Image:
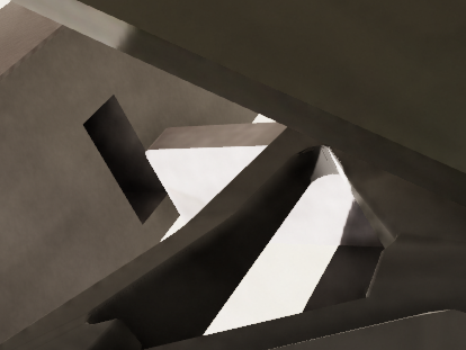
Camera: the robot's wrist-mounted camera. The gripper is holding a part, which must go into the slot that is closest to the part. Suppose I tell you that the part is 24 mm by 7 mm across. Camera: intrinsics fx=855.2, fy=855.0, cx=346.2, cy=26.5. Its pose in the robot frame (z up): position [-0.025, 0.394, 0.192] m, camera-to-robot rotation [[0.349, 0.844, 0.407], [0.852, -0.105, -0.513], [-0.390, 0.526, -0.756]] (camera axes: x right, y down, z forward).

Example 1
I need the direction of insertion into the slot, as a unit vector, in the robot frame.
[0.00, -1.00, 0.00]

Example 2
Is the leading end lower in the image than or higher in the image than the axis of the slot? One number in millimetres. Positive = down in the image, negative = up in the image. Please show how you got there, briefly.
Leading end at (178, 184), slot at (128, 160)
Gap along the axis ≈ 17.2 mm
Pushed straight in, it lands at (118, 185)
Its miss has a component of 25.2 px down in the image
Scale that way ≈ 4.67 px/mm
Offset = 25.2 / 4.67 = 5.4 mm
Answer: 5.4

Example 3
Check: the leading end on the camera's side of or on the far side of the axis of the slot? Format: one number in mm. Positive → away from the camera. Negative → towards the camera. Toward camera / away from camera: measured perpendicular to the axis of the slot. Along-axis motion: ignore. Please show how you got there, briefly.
Leading end at (178, 184), slot at (128, 160)
Gap along the axis ≈ 17.2 mm
Pushed straight in, it lands at (118, 185)
Its miss has a component of 8.9 px towards the camera
Scale that way ≈ 3.42 px/mm
Offset = 8.9 / 3.42 = 2.6 mm
Answer: -2.6

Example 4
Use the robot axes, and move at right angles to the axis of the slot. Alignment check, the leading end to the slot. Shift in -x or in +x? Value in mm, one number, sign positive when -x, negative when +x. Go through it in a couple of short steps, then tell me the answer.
Move down in the image ≈ -5.4 mm, along [0.78, 0.00, 0.63]
Move away from the camera ≈ 2.6 mm, along [0.63, 0.00, -0.78]
x: -5.4 × 0.78 + 2.6 × 0.63 = -2.6 mm
Answer: 2.6

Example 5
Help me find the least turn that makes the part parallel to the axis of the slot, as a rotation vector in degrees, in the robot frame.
[-1, 0, 0]

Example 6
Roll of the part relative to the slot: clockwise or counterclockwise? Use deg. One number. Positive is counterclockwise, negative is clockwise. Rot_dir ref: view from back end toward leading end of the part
1

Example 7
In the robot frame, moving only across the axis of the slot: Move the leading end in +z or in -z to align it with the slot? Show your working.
Move down in the image ≈ -5.4 mm, along [0.78, 0.00, 0.63]
Move away from the camera ≈ 2.6 mm, along [0.63, 0.00, -0.78]
z: -5.4 × 0.63 + 2.6 × -0.78 = -5.4 mm
Answer: -z
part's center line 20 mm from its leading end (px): (256, 184)
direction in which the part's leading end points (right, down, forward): [-0.85, 0.10, 0.52]
